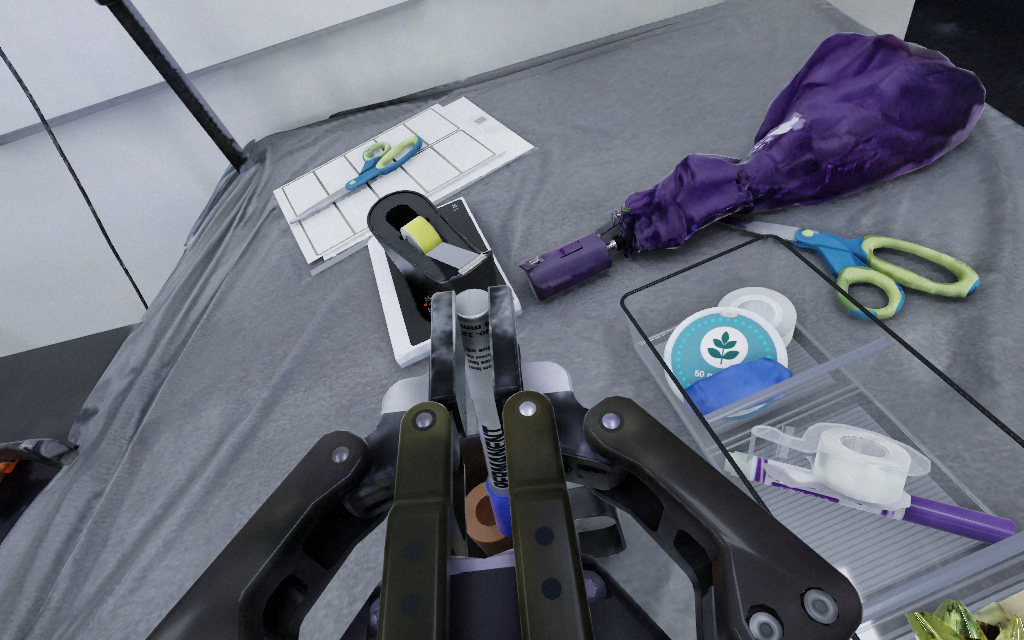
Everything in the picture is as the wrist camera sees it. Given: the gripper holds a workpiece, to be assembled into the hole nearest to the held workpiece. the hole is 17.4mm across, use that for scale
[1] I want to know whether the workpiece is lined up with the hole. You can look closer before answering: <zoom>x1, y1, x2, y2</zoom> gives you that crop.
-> <zoom>450, 450, 580, 580</zoom>
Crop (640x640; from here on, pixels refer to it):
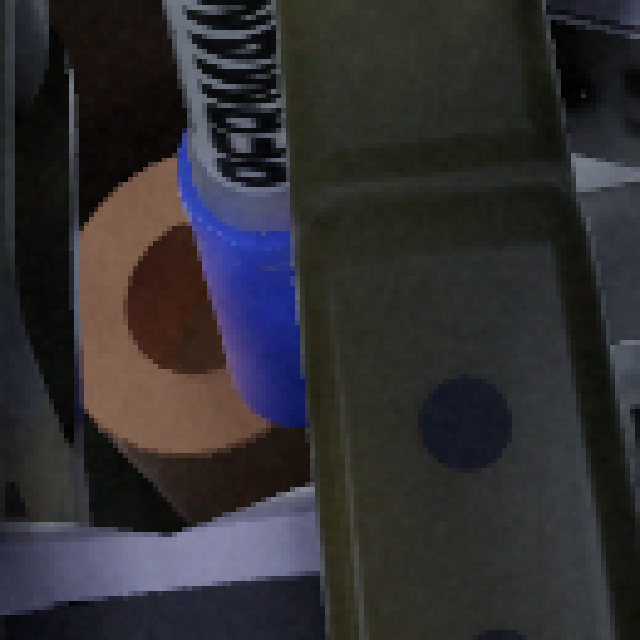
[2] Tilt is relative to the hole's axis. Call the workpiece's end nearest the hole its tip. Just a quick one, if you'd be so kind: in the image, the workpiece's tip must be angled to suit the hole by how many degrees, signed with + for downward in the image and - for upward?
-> -2°
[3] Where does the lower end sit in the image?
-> (301, 356)
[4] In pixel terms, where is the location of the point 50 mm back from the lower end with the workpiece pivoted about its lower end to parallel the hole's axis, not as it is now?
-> (166, 168)
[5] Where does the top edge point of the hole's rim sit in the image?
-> (202, 219)
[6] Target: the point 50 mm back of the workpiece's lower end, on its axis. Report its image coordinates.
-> (264, 146)
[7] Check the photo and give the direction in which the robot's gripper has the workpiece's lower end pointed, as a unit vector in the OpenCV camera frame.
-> [0.07, 0.68, 0.73]
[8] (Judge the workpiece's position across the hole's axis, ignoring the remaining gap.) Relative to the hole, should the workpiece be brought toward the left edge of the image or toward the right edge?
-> It should be brought toward the left edge.
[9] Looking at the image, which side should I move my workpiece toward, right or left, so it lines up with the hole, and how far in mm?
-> Left, 12.6 mm
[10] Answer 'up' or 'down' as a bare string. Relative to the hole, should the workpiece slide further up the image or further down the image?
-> up
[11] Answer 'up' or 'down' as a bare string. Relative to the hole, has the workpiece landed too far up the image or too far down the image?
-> down
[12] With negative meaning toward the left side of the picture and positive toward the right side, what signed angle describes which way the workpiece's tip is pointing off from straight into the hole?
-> -11°
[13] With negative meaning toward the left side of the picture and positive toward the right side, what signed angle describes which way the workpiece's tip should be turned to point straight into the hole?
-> +11°
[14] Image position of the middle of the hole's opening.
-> (199, 295)
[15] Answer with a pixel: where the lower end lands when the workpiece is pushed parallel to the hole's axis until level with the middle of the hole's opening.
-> (309, 367)
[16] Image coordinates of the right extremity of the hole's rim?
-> (275, 287)
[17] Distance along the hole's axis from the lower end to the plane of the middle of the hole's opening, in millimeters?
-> 3.2 mm
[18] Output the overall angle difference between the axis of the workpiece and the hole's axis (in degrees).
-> 11°
